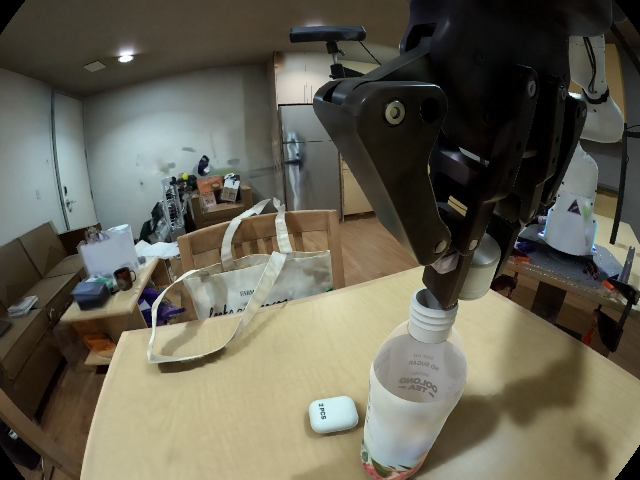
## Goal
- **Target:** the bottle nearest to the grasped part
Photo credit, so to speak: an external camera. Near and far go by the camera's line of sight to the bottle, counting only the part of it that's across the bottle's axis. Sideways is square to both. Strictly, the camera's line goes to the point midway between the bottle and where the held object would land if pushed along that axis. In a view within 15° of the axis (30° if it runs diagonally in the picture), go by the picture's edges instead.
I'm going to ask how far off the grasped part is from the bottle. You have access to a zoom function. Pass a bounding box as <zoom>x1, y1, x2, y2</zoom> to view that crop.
<zoom>390, 220, 560, 390</zoom>
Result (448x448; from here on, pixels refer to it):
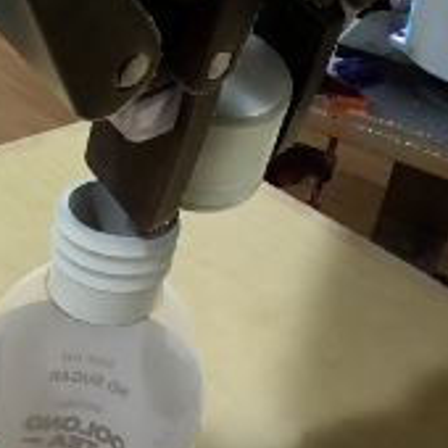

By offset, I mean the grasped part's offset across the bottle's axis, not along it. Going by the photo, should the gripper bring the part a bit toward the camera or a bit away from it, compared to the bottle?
A bit toward the camera, 10.4 mm.

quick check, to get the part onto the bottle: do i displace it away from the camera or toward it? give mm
toward the camera, 10.4 mm

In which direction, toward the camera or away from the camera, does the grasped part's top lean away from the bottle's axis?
Toward

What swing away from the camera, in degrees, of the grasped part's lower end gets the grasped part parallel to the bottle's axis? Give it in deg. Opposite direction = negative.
-17

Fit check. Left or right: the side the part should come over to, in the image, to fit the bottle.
Left

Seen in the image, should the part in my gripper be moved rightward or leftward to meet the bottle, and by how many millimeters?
Leftward, 13.0 mm
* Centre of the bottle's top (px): [120, 206]
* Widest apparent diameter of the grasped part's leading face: 149 px
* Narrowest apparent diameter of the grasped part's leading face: 108 px
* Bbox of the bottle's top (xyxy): [60, 175, 179, 241]
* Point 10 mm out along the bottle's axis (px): [127, 162]
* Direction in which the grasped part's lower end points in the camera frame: [0.14, 0.79, 0.60]
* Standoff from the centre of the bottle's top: 9.0 mm
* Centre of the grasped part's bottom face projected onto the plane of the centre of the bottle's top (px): [184, 191]
